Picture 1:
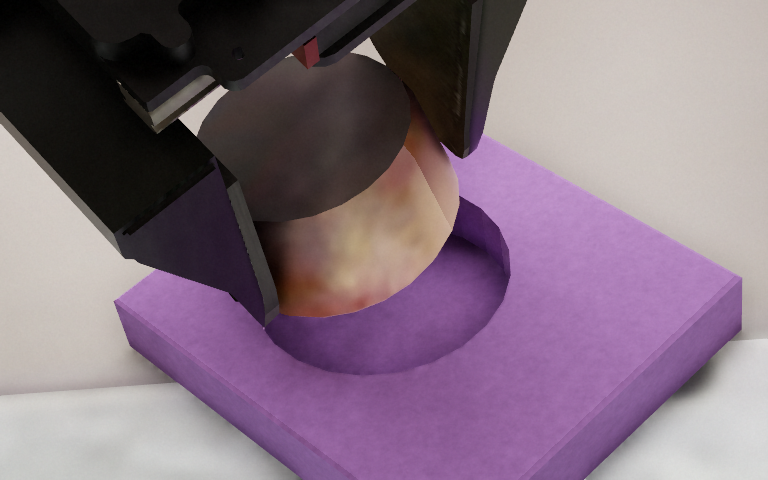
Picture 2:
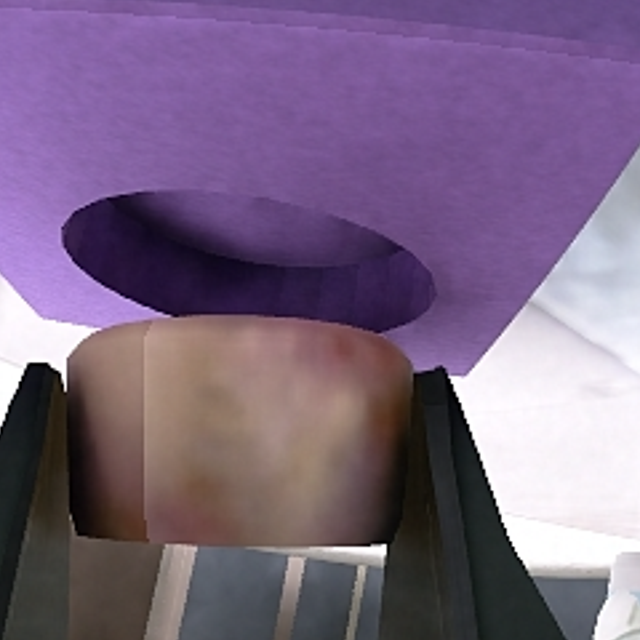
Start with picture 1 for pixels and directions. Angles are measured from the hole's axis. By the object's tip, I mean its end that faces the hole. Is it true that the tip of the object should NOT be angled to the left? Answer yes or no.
no
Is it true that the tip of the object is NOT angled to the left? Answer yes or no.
yes
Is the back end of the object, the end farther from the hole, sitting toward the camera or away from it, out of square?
Toward the camera
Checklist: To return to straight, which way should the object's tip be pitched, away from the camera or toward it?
The tip should be pitched 3° toward the camera.
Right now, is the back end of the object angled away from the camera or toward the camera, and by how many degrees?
Toward the camera, 3 degrees
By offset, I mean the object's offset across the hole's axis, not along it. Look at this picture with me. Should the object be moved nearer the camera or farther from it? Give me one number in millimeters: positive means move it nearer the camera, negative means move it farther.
+8 mm
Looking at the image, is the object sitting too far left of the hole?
Yes
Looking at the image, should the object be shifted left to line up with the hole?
No
